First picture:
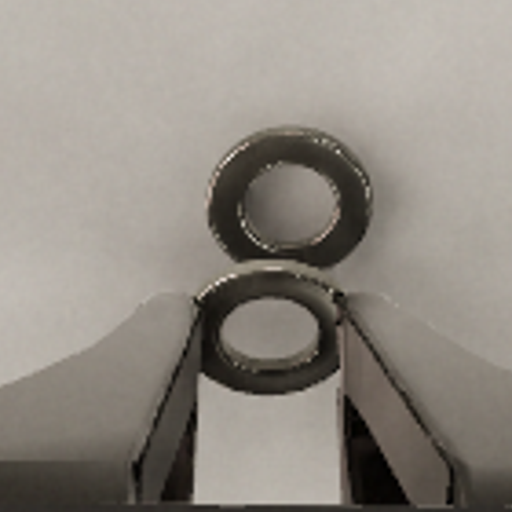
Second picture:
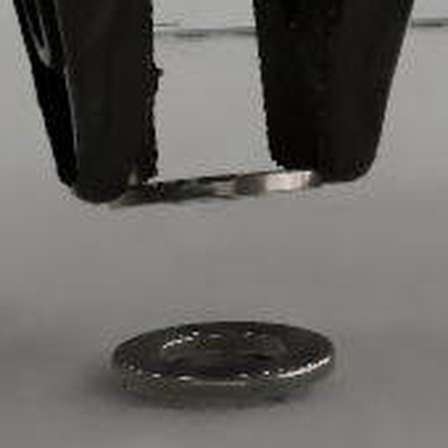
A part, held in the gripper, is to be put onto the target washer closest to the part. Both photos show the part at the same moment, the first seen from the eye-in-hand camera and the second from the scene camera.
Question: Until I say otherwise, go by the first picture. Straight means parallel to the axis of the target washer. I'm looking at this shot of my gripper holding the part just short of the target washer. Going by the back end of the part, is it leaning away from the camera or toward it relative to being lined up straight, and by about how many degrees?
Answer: Away from the camera, 12°
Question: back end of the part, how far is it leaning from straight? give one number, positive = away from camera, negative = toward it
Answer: +12°
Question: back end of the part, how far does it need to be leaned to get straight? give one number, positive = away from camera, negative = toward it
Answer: -12°
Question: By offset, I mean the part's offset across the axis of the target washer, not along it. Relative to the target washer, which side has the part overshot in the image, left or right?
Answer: Left
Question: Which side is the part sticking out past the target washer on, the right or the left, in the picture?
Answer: left
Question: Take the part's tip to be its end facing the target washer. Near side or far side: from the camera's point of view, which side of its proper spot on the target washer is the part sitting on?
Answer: Far side
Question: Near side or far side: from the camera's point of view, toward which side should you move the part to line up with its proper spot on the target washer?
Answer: Near side
